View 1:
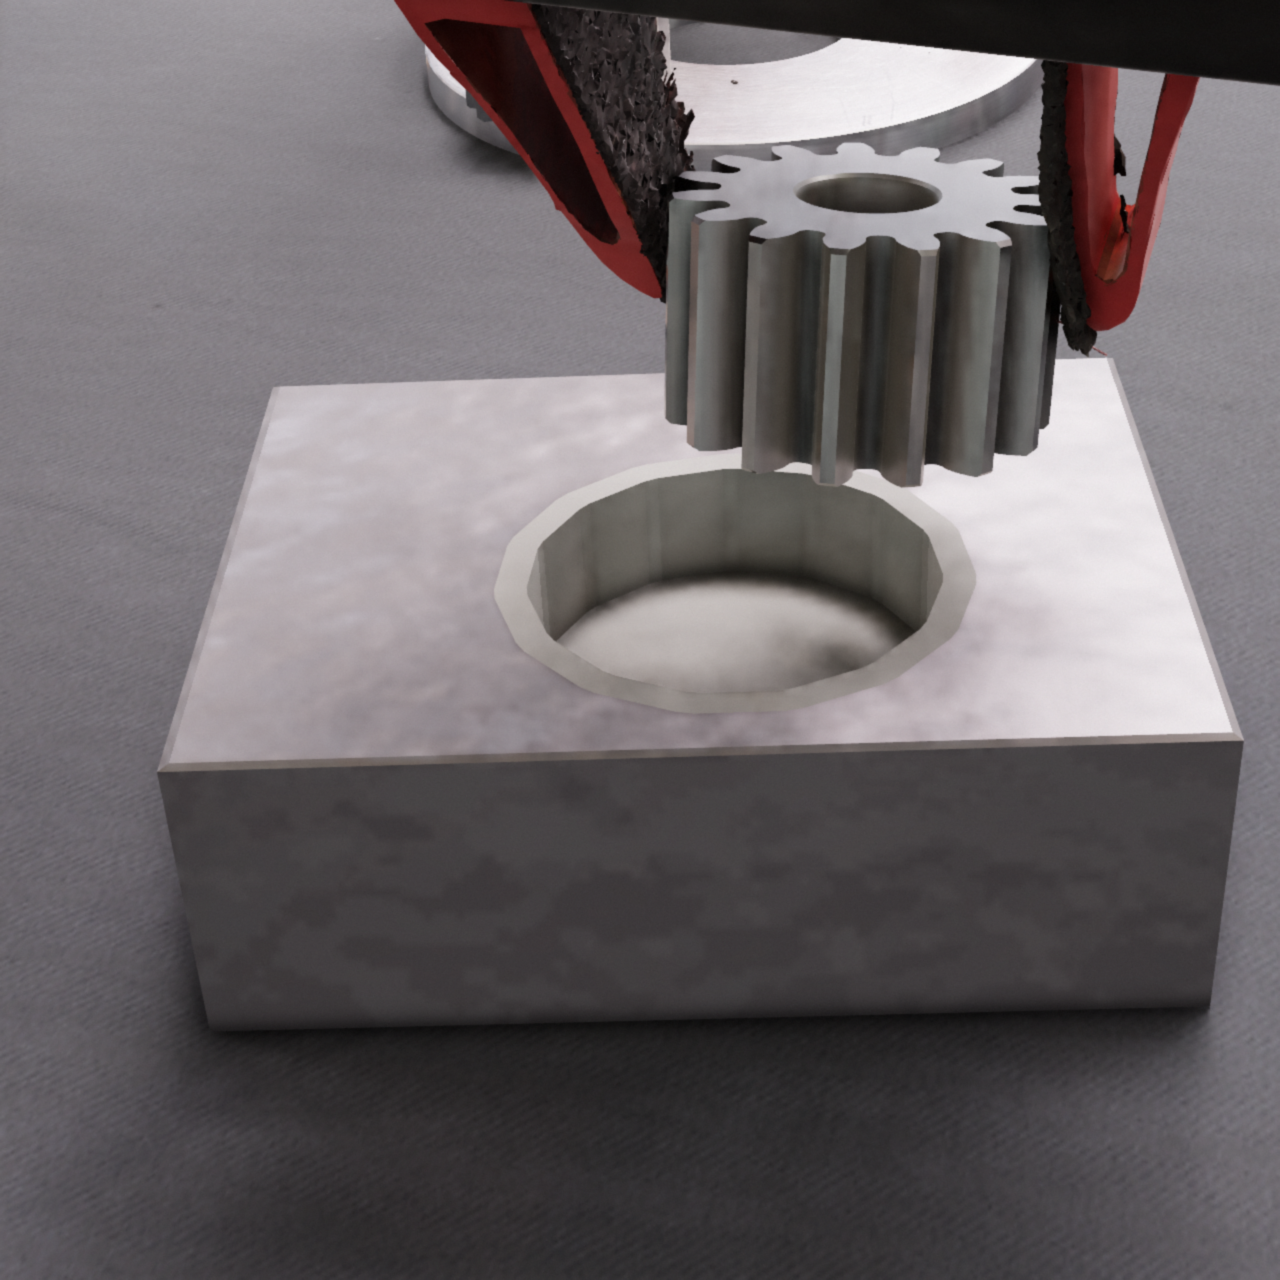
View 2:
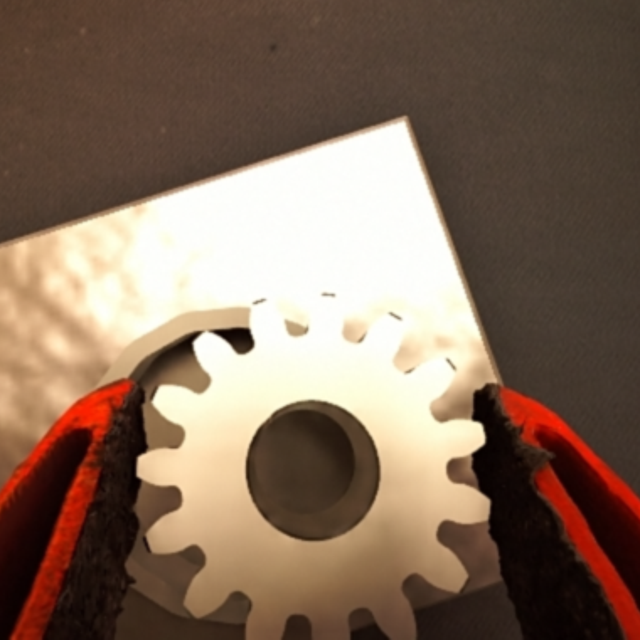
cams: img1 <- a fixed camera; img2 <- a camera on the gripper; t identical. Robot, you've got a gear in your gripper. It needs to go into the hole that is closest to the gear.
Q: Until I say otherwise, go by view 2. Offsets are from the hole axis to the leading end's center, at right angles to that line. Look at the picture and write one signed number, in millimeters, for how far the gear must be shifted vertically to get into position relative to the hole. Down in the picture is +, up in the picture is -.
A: +4 mm

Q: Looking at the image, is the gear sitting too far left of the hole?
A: No

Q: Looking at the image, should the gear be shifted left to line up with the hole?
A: Yes

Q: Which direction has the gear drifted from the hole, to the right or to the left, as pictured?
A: It has drifted to the right.

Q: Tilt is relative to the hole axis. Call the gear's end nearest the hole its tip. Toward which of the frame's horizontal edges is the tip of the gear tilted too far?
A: Toward the bottom edge

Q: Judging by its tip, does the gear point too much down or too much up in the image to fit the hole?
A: down

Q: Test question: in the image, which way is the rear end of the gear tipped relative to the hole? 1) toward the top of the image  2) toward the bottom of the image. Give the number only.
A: 1
